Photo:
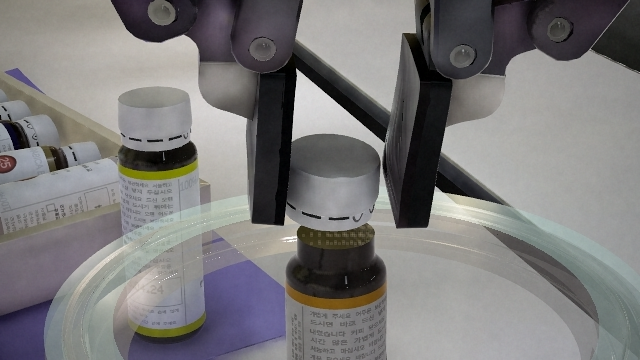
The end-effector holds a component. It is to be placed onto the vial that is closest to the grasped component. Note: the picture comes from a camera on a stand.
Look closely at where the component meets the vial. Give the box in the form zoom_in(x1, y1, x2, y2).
zoom_in(250, 90, 470, 310)
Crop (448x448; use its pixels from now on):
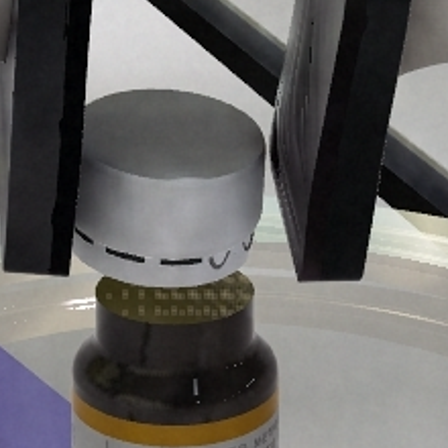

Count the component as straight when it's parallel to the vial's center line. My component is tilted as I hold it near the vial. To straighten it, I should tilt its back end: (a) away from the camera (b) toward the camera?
a

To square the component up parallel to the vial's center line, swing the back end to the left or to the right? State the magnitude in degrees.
4.8° left

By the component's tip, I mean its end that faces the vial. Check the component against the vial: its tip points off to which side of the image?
Left

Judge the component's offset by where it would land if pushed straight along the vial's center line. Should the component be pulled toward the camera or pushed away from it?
pushed

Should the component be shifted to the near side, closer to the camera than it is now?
No

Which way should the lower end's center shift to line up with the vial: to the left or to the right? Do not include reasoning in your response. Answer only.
Right

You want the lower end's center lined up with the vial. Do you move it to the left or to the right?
Right
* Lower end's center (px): (158, 239)
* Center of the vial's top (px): (174, 290)
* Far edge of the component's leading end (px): (159, 192)
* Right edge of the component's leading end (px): (251, 245)
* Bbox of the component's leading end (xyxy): [65, 193, 251, 288]
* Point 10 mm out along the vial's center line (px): (174, 209)
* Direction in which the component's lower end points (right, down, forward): [-0.08, 0.87, 0.49]
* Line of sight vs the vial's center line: 65.2°
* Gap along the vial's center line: 8.8 mm
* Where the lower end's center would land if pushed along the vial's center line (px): (158, 311)
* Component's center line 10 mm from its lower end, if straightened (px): (158, 154)
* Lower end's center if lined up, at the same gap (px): (174, 219)
